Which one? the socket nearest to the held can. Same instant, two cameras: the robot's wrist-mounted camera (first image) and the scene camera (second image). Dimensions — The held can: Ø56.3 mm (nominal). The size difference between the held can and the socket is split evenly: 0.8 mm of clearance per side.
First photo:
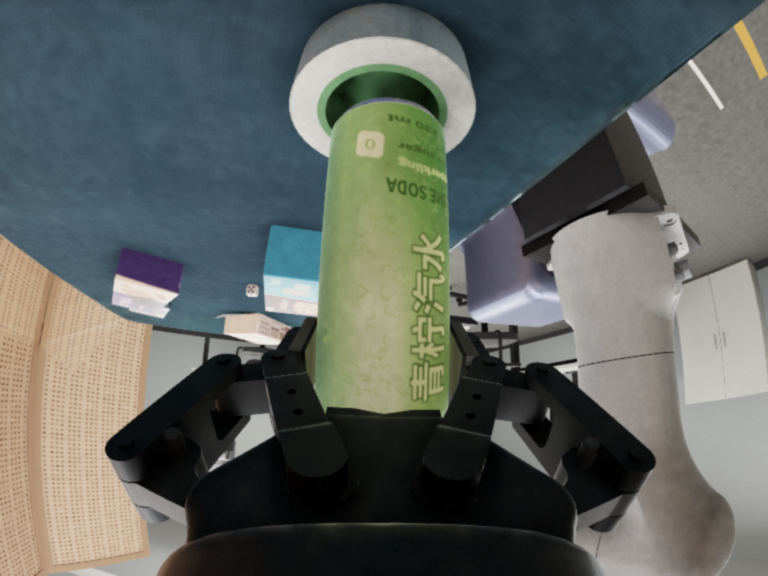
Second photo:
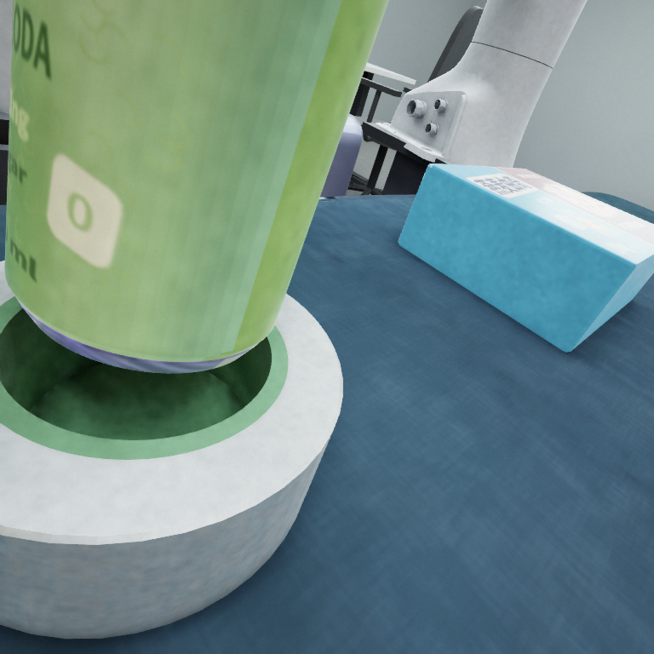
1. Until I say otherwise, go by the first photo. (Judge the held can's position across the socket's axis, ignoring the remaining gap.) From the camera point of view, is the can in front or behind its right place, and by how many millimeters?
Behind, 3.5 mm
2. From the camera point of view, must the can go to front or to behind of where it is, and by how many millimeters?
To front, 3.5 mm
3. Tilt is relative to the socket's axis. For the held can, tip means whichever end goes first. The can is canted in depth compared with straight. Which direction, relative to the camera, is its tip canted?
Toward the camera
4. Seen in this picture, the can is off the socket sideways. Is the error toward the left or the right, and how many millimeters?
Toward the right, 3.2 mm
